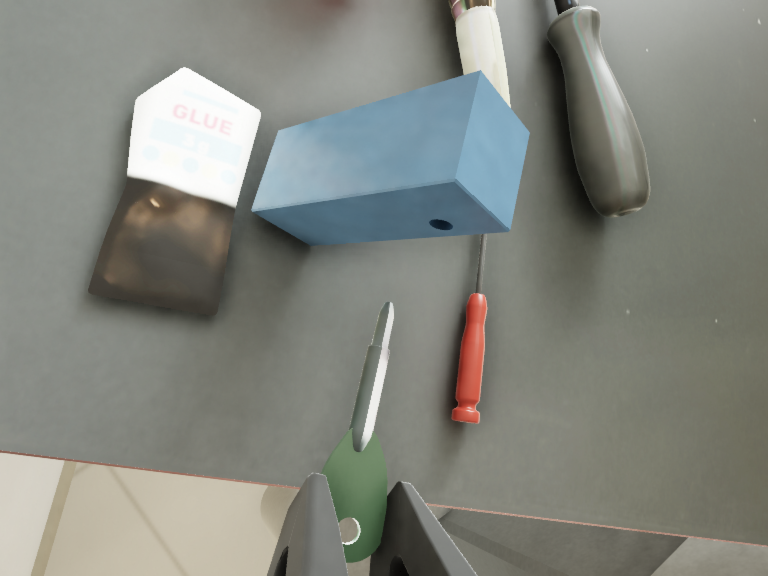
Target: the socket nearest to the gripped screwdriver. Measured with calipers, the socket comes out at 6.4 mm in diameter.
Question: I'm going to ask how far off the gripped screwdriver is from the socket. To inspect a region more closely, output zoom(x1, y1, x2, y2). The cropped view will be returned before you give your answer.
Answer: zoom(290, 110, 600, 420)
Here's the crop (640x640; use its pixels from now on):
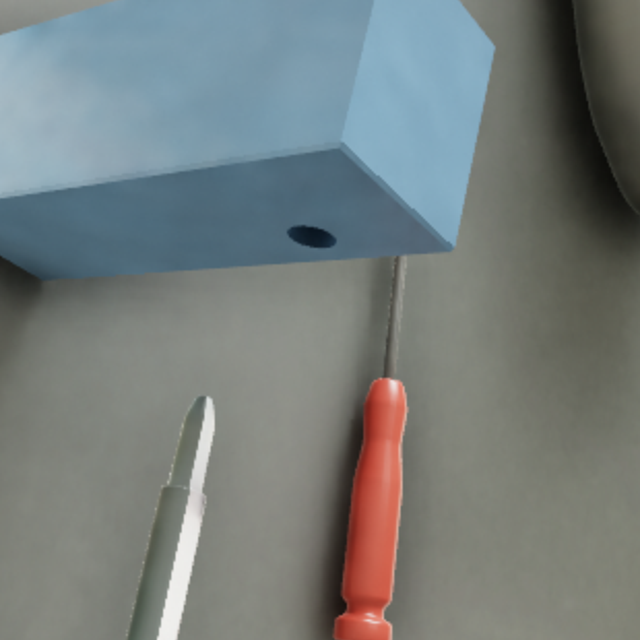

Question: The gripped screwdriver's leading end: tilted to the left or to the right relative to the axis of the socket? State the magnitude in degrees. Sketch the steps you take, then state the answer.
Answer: Leading end at [204, 397]
30 mm back along its center line: [151, 635]
If it were straight, that would be at [143, 636]
The difference has a component of 8.0 px to the right
At about 8.56 px/mm, that's 8.0 / 8.56 = 0.9 mm
Its back end leans asin(0.9 / 30) = 2° that way, so its leading end points to the left
Answer: left, 2°

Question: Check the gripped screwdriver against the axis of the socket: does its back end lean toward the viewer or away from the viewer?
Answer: toward

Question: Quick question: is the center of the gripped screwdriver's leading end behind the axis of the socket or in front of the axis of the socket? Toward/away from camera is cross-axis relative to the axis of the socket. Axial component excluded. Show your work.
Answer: Leading end at [204, 397], socket at [311, 237]
Gap along the axis ≈ 23.6 mm
Pushed straight in, it lands at [248, 227]
Its miss has a component of 5.5 px away from the viewer
Scale that way ≈ 3.04 px/mm
Offset = 5.5 / 3.04 = 1.8 mm
Answer: behind
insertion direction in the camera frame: [0.24, -0.93, 0.27]
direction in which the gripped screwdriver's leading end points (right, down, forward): [0.21, -0.91, 0.36]
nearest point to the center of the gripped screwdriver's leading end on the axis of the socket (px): [270, 409]
